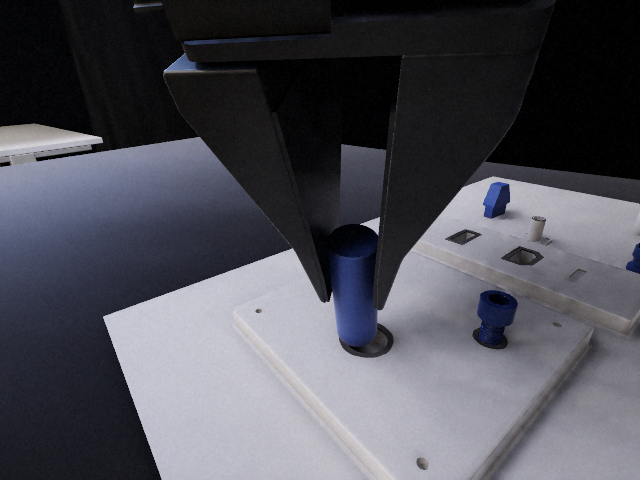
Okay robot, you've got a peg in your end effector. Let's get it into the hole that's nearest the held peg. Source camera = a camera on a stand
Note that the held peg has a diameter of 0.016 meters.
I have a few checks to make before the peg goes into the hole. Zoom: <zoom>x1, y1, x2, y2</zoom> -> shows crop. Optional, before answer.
<zoom>190, 190, 450, 450</zoom>
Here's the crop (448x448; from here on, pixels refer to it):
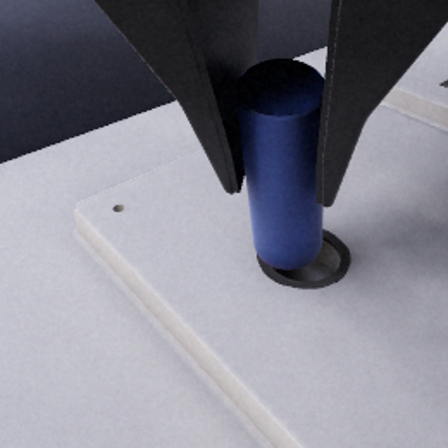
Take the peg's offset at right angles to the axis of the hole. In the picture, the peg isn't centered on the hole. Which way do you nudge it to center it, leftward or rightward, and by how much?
Rightward, 3.8 mm
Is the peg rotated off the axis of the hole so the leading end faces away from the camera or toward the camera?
away
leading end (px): (287,239)
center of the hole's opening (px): (303,255)
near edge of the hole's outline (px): (303,281)
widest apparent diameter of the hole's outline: 74 px
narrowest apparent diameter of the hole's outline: 49 px
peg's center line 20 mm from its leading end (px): (285,186)
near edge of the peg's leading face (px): (286,271)
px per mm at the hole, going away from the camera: 2.9
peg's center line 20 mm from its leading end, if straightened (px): (288,166)
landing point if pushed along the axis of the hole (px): (287,254)
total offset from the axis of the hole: 3.8 mm
